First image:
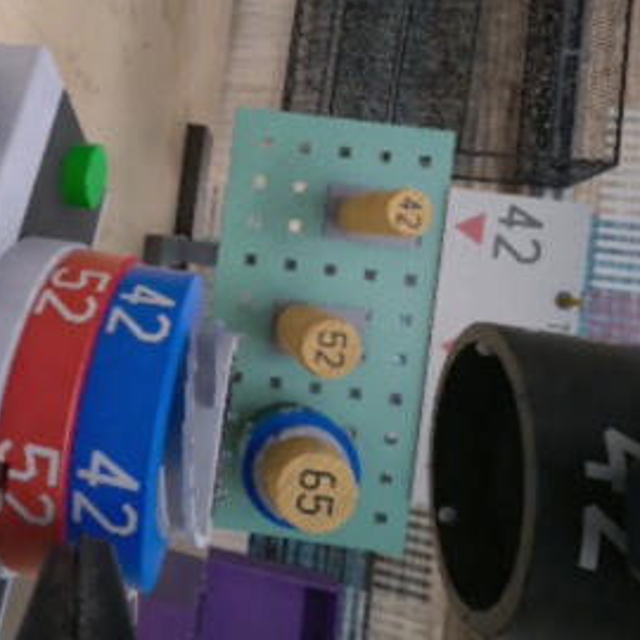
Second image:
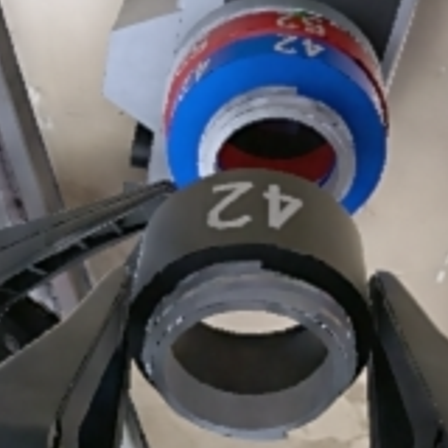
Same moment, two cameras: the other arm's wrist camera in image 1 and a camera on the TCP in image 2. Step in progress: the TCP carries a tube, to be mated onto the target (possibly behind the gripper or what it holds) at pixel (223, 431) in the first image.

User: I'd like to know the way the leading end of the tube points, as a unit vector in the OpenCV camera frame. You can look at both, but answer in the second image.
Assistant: [0.01, -0.65, 0.76]

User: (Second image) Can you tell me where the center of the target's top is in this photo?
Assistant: (276,171)

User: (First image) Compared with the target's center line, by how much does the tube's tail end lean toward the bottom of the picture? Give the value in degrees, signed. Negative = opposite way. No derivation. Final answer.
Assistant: -1

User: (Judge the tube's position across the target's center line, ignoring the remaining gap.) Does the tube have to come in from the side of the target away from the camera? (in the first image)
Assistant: No

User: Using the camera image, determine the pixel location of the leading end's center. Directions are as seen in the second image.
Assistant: (252,261)

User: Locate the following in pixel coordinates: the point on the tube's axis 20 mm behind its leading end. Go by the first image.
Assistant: (602,492)

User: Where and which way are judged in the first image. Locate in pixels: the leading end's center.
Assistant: (468,466)

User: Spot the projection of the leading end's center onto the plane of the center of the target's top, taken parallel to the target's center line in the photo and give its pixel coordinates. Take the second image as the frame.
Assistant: (257,161)

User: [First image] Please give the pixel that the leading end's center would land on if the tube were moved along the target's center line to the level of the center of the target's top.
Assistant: (224,416)

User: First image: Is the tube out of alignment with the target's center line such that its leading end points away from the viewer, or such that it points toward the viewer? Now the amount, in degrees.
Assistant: Toward, 1°

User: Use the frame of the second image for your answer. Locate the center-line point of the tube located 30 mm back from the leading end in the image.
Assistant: (249,355)

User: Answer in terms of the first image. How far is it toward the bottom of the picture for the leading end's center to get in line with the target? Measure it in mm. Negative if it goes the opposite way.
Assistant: 2.8

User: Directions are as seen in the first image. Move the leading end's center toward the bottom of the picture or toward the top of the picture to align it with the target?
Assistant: Down

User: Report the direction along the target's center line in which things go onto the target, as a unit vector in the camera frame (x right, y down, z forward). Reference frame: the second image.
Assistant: [0.02, -0.65, 0.76]

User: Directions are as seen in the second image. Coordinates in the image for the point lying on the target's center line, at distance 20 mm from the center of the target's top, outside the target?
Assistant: (275,216)

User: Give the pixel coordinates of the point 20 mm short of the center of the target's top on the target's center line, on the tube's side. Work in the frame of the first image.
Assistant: (330,454)

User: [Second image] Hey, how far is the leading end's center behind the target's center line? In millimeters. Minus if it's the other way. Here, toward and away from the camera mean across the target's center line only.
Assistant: -3.2

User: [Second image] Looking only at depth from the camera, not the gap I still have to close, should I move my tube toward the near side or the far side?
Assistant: Toward the far side.

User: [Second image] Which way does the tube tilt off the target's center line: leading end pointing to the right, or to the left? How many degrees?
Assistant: Left, 1°

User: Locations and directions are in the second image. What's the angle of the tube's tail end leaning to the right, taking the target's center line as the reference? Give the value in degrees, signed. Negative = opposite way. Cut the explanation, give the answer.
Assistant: 1
